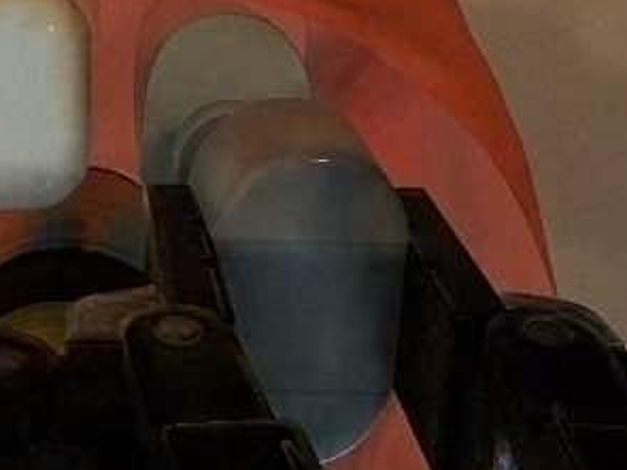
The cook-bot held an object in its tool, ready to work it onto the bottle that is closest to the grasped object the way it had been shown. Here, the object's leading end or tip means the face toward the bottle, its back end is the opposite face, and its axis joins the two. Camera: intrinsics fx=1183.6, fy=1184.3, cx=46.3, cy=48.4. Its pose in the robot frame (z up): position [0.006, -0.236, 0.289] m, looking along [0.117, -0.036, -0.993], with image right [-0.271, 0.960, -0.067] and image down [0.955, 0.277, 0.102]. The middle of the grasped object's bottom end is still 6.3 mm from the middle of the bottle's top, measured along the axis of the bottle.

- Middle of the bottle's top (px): (237, 172)
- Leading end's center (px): (275, 245)
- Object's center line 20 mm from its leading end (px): (303, 316)
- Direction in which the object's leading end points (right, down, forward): [0.01, -0.29, 0.96]
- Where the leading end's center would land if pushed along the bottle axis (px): (270, 234)
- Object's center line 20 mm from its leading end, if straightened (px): (295, 287)
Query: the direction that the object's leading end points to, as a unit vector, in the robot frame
[-0.17, -0.11, -0.98]
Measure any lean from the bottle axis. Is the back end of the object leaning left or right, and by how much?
Right, 3°
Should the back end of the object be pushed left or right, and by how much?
Left, 3°
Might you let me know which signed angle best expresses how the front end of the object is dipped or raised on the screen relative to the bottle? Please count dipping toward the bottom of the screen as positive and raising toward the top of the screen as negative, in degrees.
-11°
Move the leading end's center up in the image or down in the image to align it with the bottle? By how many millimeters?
Up, 9.3 mm
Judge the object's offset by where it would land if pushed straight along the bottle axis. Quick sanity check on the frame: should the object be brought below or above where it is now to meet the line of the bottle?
Above
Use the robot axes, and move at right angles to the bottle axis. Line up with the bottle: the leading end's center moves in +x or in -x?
-x
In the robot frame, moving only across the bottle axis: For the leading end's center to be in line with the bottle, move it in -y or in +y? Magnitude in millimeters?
-y, 7.3 mm
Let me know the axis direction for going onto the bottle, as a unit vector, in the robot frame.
[0.00, 0.00, -1.00]
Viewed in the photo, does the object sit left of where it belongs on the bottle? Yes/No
No
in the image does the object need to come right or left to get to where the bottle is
left
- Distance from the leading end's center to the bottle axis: 10.6 mm
